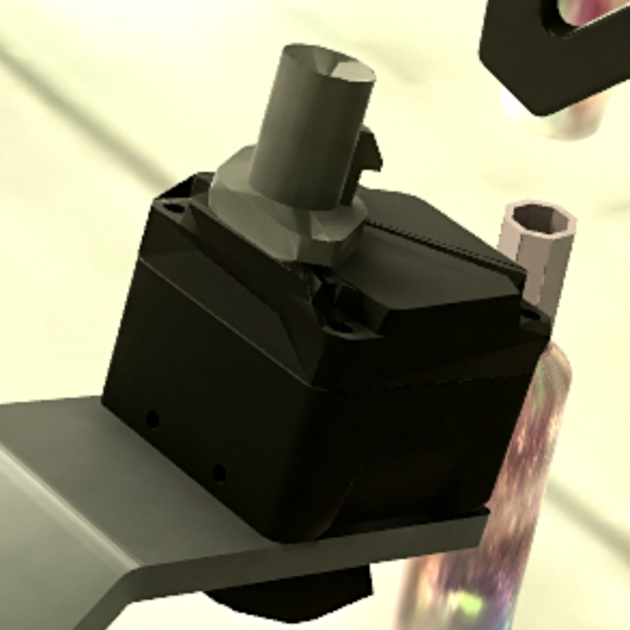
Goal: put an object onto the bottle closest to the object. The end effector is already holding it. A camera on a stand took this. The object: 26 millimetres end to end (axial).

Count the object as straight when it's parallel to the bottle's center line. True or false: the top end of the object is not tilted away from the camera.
True

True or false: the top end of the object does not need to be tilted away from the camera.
False

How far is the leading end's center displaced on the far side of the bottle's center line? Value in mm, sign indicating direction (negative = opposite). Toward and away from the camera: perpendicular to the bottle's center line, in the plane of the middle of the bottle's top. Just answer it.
+5

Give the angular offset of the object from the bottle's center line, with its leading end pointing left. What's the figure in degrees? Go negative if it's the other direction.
+7

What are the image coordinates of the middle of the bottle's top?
(540, 218)

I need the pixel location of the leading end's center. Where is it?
(549, 114)

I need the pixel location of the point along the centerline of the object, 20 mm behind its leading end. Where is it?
(589, 6)

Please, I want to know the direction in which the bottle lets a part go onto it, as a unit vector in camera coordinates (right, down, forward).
[-0.15, 0.77, 0.62]

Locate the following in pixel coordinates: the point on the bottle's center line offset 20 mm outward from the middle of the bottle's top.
(565, 108)

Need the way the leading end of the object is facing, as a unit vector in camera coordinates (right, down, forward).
[-0.27, 0.71, 0.65]

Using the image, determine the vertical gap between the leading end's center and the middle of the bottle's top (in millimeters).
16 mm

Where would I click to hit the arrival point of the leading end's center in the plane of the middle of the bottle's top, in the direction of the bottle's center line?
(530, 200)

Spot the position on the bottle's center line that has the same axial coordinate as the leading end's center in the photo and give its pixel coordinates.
(559, 132)
